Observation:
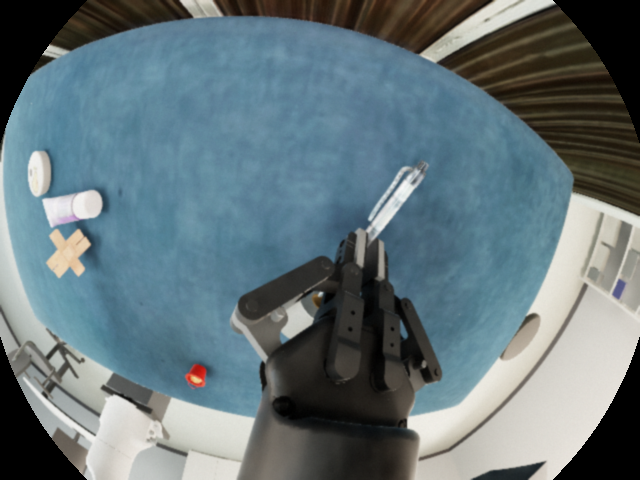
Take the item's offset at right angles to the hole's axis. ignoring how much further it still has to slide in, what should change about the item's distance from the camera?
make it farther
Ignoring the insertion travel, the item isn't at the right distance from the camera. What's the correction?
Move it farther from the camera.
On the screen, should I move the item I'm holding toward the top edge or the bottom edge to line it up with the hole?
bottom
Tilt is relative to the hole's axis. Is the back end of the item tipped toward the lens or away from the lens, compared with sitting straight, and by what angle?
Toward the lens, 2°
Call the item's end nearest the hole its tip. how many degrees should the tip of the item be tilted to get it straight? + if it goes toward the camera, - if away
+2°
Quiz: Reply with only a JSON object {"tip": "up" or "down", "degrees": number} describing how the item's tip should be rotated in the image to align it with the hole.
{"tip": "up", "degrees": 8}
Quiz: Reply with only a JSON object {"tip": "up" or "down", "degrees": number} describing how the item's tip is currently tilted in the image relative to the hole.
{"tip": "down", "degrees": 8}
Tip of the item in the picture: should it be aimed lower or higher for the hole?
higher
